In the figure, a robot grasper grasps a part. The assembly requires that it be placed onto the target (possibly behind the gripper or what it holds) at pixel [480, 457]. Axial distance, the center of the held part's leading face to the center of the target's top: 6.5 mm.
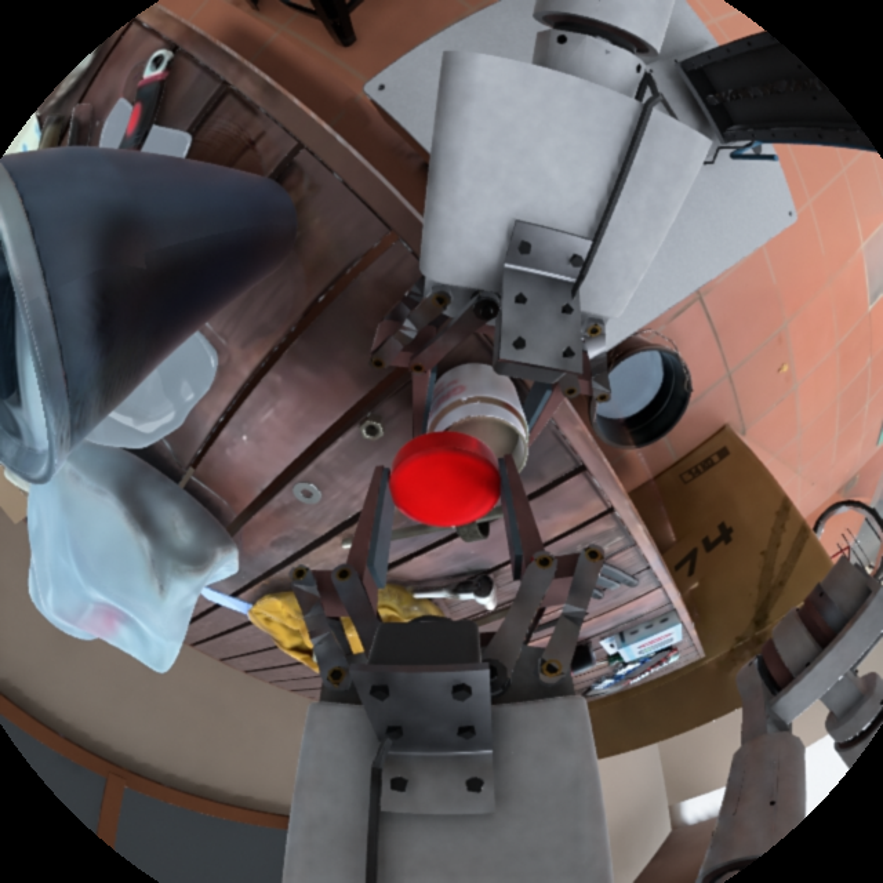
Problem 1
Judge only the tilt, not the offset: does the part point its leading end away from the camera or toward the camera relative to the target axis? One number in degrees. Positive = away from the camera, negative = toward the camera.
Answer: -1.1

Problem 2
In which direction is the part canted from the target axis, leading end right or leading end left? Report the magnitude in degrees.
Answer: Left, 0.2 degrees

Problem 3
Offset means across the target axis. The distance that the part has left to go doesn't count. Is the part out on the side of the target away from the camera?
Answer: Yes

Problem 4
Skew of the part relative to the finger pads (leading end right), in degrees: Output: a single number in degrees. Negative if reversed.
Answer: 0.2
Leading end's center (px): x=445, y=474
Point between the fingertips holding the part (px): x=445, y=471
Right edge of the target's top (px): x=528, y=453
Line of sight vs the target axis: 39.1 degrees
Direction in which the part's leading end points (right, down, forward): [0.00, -0.61, 0.79]
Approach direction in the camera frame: [0.01, -0.59, 0.81]
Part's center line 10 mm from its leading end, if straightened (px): x=445, y=487
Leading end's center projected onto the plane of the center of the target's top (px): x=445, y=466
